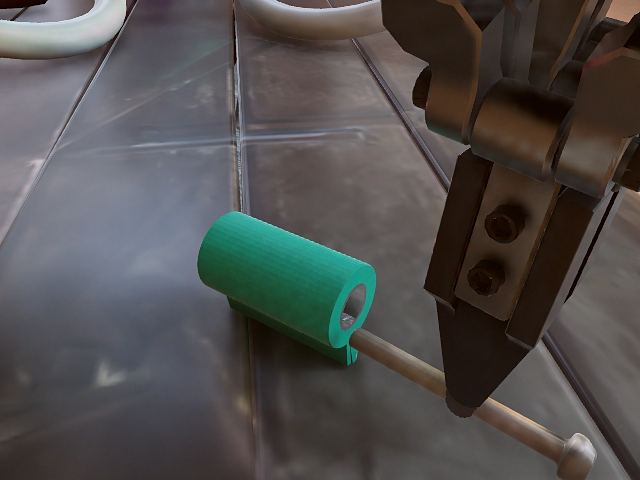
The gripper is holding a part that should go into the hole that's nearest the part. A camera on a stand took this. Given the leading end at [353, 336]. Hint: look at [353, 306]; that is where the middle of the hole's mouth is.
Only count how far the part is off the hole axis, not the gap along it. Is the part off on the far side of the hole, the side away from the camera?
No

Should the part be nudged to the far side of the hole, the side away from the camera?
Yes

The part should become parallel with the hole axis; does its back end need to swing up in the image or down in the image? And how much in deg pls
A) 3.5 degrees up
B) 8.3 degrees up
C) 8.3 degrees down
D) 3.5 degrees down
A
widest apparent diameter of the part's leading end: 21 px
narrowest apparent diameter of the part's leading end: 7 px
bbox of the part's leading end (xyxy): [347, 326, 359, 345]
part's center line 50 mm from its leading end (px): [568, 455]
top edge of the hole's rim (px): [362, 287]
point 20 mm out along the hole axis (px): [430, 341]
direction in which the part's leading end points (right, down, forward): [-0.81, -0.39, 0.45]

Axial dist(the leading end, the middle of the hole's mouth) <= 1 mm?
no
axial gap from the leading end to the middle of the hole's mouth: 3.8 mm
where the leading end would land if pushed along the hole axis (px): [340, 329]
